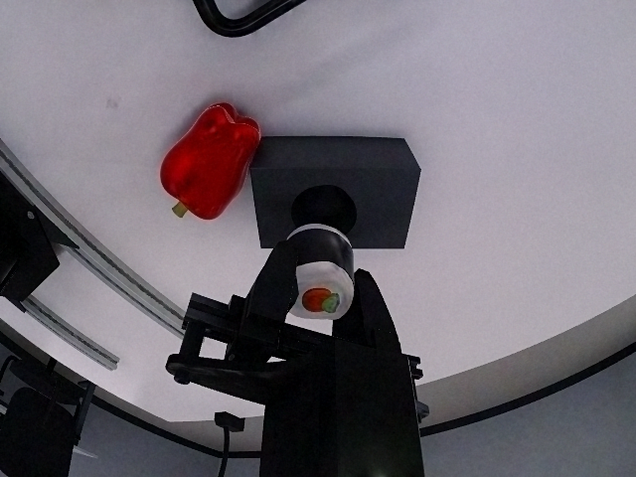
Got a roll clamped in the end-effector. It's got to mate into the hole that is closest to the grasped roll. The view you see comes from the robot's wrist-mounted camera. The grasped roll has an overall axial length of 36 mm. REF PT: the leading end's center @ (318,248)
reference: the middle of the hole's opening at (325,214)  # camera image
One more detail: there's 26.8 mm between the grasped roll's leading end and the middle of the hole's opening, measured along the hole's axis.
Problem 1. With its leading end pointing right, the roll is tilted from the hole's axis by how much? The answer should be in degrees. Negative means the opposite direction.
0

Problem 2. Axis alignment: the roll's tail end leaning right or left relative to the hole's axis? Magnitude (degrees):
0°

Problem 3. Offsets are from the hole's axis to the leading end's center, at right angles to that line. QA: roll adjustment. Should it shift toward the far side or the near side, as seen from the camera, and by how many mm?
Near side, 1.4 mm
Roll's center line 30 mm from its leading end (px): (318,295)
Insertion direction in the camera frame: [0.00, -0.66, 0.76]
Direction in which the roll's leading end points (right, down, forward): [0.01, -0.65, 0.76]
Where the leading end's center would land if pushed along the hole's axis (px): (318,216)
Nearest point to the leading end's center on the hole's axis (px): (325,246)
